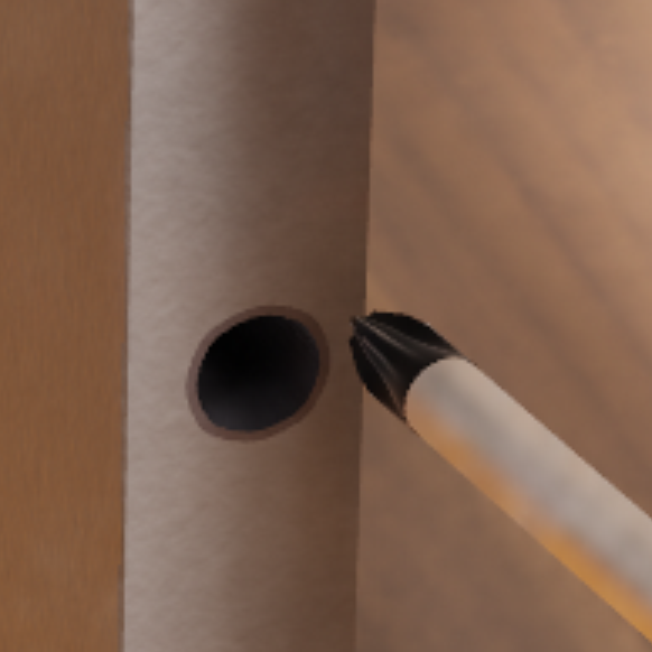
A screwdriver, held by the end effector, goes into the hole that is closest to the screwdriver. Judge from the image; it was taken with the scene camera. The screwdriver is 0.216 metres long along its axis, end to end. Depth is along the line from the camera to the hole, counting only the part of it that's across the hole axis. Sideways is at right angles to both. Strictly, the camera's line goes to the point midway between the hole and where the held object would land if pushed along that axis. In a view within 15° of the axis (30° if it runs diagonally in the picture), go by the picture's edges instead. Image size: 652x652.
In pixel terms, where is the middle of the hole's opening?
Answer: (258, 373)
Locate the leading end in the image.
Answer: (363, 327)
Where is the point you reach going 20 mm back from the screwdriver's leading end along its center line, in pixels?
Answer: (510, 456)
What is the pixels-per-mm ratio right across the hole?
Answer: 14.3
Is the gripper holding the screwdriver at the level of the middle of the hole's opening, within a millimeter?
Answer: No
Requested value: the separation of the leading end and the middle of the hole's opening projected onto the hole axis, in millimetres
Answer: 10
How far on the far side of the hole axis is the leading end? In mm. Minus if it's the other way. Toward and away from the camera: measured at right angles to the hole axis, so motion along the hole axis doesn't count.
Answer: -5
